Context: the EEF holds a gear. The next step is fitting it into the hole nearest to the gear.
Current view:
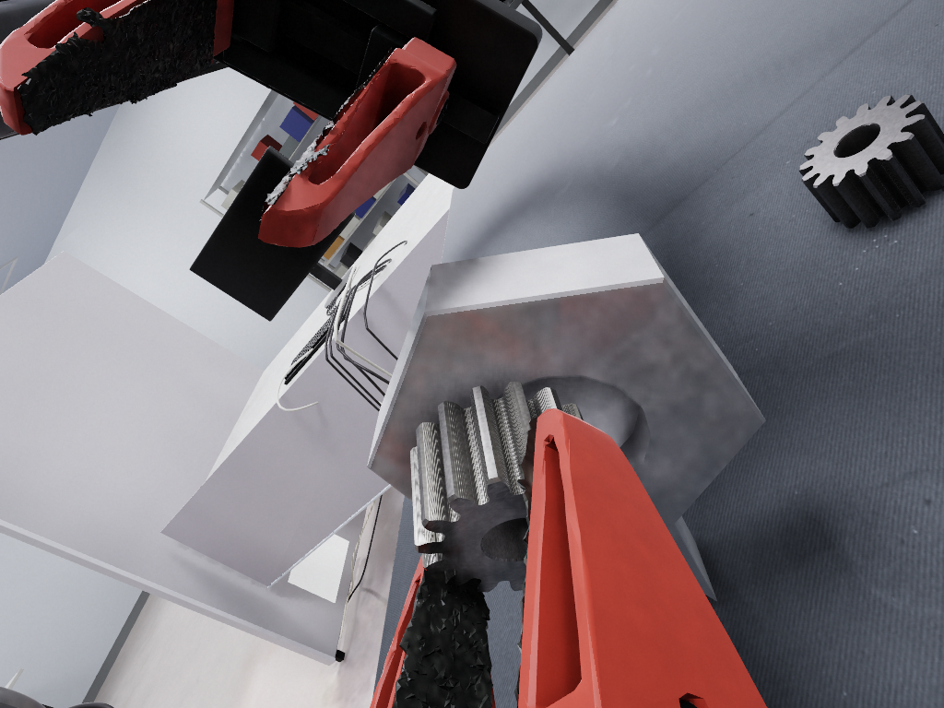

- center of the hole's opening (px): [559, 446]
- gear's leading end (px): [499, 445]
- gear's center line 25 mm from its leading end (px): [518, 538]
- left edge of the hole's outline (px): [470, 454]
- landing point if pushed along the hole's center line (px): [498, 434]

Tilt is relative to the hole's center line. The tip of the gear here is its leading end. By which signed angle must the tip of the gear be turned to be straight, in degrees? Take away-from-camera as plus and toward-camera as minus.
+6°

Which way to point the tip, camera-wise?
Away from the camera.

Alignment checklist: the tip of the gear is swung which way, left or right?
left

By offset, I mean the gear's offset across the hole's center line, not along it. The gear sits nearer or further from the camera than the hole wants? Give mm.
Nearer, 6 mm.

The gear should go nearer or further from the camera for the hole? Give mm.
Further, 6 mm.

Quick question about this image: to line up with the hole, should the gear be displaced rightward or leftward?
It should be displaced rightward.
